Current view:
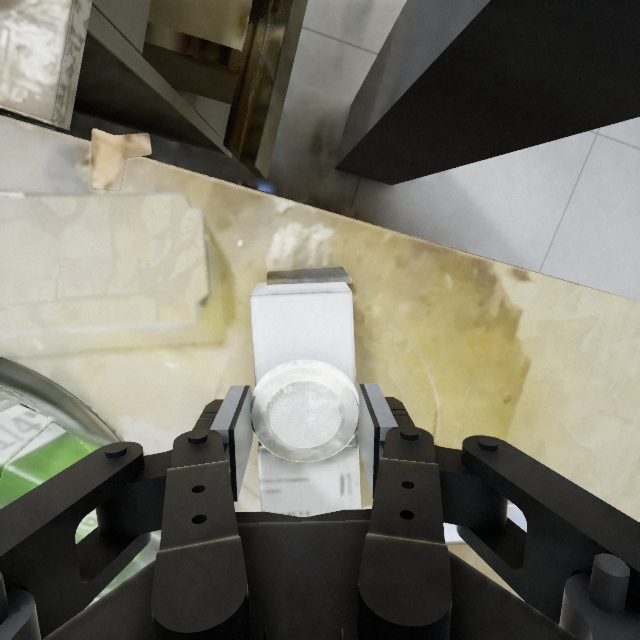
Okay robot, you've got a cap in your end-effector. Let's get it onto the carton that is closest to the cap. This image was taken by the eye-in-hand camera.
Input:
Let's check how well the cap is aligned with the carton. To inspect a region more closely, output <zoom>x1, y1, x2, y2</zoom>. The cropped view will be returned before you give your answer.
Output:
<zoom>150, 240, 470, 560</zoom>
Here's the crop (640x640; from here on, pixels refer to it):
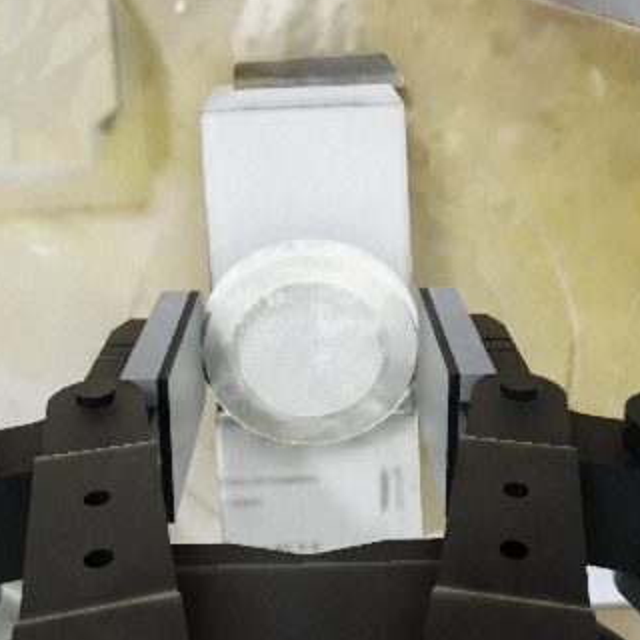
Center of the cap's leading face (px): [310, 337]
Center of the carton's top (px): [312, 270]
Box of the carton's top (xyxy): [194, 100, 417, 424]
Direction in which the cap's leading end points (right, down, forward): [-0.03, -0.31, 0.95]
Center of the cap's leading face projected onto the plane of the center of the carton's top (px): [309, 320]

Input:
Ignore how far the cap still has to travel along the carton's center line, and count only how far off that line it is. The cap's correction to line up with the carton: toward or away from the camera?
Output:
Toward
